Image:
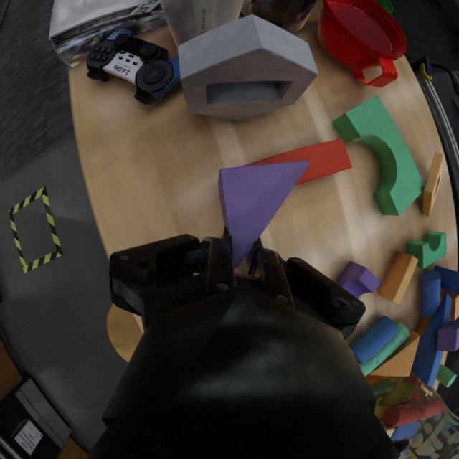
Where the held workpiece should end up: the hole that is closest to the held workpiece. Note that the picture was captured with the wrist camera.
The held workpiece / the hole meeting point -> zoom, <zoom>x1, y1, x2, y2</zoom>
<zoom>150, 30, 400, 280</zoom>
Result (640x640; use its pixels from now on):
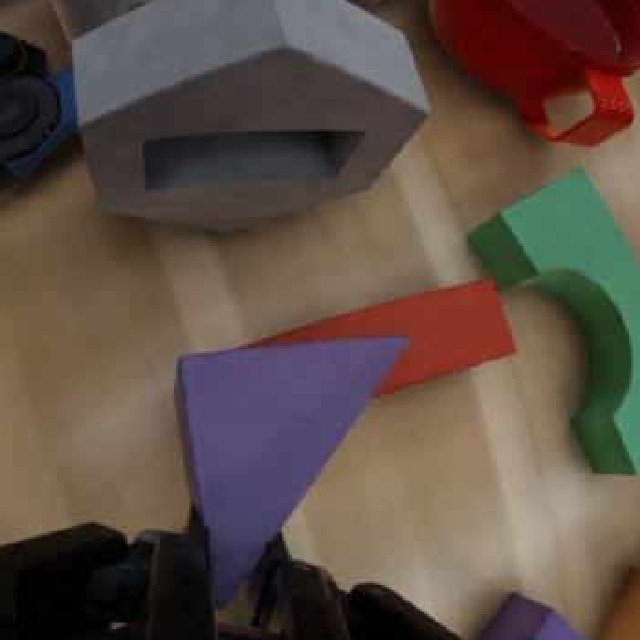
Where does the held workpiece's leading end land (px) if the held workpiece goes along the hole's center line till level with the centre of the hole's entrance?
x=250, y=158
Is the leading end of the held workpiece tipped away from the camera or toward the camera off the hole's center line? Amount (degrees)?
Away, 9°
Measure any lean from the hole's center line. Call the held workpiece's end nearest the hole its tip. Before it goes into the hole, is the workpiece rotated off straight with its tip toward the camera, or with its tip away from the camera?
It's rotated with its tip away from the camera.
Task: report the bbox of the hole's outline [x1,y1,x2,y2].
[142, 130, 367, 191]
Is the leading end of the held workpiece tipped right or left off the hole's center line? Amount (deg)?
Left, 3°
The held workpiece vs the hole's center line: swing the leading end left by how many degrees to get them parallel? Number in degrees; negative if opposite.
-3
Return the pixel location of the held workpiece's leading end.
x=286, y=361
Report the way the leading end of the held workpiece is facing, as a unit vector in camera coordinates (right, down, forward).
[-0.16, -0.99, 0.06]
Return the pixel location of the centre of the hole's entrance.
x=250, y=158
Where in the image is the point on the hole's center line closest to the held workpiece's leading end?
x=286, y=361
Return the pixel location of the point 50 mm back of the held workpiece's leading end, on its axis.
x=314, y=510
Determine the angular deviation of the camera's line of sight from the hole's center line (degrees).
62°
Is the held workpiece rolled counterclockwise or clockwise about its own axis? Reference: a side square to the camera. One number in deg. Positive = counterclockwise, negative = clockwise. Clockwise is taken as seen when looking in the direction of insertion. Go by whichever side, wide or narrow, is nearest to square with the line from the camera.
-16
